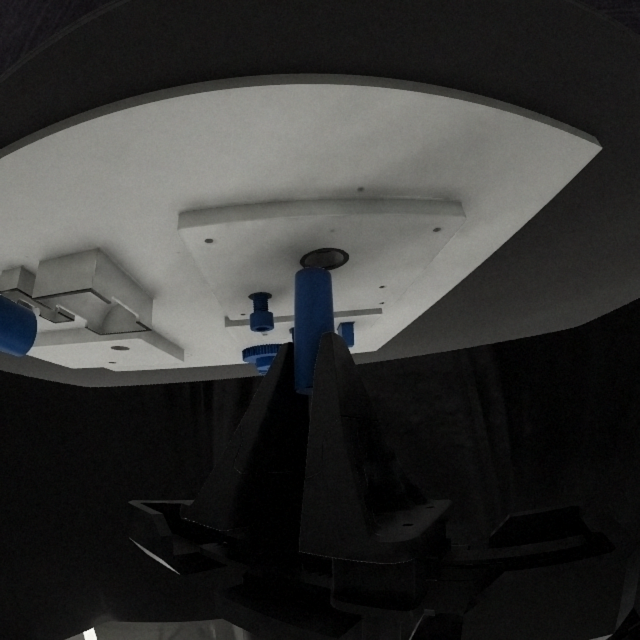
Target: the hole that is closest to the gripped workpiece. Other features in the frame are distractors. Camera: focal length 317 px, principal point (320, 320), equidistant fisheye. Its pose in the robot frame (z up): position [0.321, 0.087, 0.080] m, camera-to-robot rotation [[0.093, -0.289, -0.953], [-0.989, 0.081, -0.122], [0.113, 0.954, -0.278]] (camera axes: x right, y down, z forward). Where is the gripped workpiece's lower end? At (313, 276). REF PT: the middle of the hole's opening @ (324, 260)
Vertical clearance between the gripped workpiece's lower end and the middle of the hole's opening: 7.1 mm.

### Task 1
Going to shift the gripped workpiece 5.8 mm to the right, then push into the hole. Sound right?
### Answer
No. Swing the gripped workpiece's back end 4.7° to the right and 7.7° away from the viewer, pivoting on its leading end. Then make that move, and guide it straight in.
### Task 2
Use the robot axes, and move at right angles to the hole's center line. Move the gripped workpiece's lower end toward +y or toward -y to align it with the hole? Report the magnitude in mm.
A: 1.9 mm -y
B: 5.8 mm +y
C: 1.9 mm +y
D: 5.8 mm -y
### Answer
D
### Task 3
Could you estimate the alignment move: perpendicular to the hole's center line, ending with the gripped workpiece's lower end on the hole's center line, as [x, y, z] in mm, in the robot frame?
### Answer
[0.6, -5.8, 0.0]
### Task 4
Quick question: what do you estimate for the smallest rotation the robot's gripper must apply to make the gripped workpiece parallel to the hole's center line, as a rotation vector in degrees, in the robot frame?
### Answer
[6, -7, 0]
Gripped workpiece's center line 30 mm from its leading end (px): (314, 341)
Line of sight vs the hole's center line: 63.3°
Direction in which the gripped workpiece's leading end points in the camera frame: [-0.02, -0.92, 0.40]
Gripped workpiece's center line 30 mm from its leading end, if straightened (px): (320, 343)
